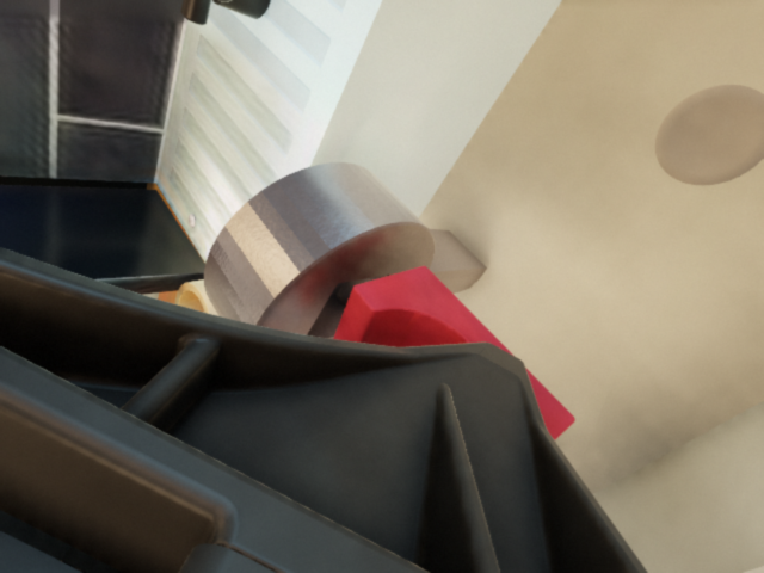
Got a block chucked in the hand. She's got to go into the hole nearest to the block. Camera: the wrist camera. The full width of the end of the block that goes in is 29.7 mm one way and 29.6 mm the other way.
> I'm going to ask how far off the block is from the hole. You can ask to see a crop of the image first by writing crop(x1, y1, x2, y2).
crop(230, 120, 480, 370)
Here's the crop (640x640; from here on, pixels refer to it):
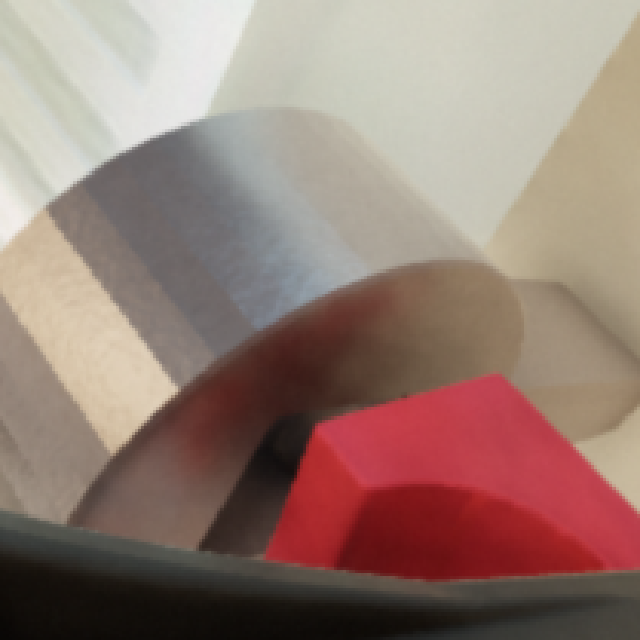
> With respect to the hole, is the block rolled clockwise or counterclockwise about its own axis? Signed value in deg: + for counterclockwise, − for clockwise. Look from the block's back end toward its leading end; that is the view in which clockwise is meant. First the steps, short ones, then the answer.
Across its leading end, its midline runs from (277, 511) to (457, 449)
Matched to the hole, that would run from (285, 494) to (448, 464)
So it's rolled about 11° counterclockwise
Final answer: 11
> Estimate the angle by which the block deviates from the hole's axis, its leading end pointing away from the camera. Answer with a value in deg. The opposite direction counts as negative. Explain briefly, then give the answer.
If it were straight, the block would be seen about 69° from end-on
It's seen about 65° from end-on
Its back end leans 69 - 65 = 4° closer to the camera, so its leading end points farther from the camera
Final answer: 4
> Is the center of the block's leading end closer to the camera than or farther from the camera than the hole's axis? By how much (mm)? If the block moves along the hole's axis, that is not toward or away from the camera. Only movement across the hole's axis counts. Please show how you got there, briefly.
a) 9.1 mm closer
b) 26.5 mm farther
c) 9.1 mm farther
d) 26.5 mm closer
Leading end at (374, 478), hole at (309, 483)
Gap along the axis ≈ 8.8 mm
Pushed straight in, it lands at (333, 428)
Its miss has a component of 28.4 px closer to the camera
Scale that way ≈ 3.12 px/mm
Offset = 28.4 / 3.12 = 9.1 mm
Final answer: a
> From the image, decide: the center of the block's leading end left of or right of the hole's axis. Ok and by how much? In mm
right, 6.9 mm
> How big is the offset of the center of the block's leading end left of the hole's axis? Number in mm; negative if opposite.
-6.9
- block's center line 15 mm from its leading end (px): (447, 567)
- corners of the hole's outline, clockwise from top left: (276, 417), (434, 391), (335, 533), (178, 578)
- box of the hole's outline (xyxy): [178, 391, 434, 578]
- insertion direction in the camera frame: [-0.59, -0.70, 0.39]
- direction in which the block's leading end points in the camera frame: [-0.58, -0.68, 0.45]
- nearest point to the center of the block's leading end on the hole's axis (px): (347, 531)
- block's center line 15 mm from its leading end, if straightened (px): (448, 569)
